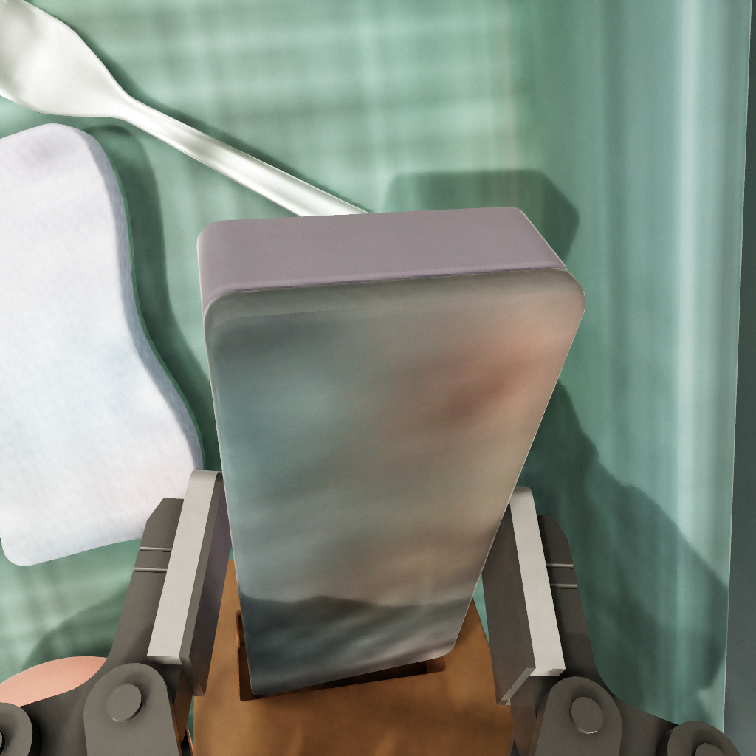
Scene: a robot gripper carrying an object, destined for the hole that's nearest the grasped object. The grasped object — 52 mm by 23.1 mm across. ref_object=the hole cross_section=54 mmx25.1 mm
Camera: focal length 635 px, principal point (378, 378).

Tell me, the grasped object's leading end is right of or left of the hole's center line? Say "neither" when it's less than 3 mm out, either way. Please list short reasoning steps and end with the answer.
Leading end at (346, 634), hole at (339, 639)
Gap along the axis ≈ 2.8 mm
Pushed straight in, it lands at (345, 640)
Its miss has a component of 6.6 px right
Scale that way ≈ 3.7 px/mm
Offset = 6.6 / 3.7 = 1.8 mm
Final answer: neither
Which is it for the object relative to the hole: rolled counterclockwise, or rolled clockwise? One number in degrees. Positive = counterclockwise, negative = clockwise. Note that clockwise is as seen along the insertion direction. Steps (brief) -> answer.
Across its leading end, its midline runs from (251, 654) to (435, 616)
Matched to the hole, that would run from (251, 648) to (436, 621)
So it's rolled about 3° counterclockwise
Final answer: 3
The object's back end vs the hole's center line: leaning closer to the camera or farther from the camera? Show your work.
Leading end at (346, 634)
50 mm back along its center line: (358, 530)
If it were straight, that would be at (361, 512)
The difference has a component of 17.7 px closer to the camera
At about 3.68 px/mm, that's 17.7 / 3.68 = 4.8 mm
Its back end leans asin(4.8 / 50) = 6° that way, so its leading end points farther from the camera
Final answer: closer
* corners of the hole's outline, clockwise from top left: (235, 610), (423, 587), (447, 670), (238, 702)
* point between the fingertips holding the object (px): (360, 511)
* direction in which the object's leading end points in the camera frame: [-0.09, 0.72, 0.69]
